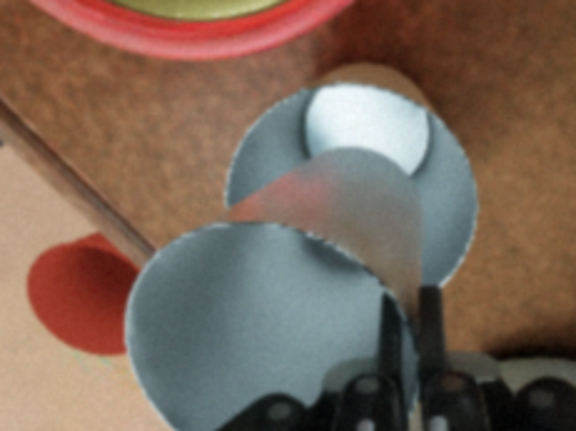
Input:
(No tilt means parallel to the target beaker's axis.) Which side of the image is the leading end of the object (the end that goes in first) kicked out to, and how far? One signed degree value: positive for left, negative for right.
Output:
-8°
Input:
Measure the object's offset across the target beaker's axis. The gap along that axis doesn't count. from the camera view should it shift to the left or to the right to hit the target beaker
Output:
to the left
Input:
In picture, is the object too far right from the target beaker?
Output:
Yes
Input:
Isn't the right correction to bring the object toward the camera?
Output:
No
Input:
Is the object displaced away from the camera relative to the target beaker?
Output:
No
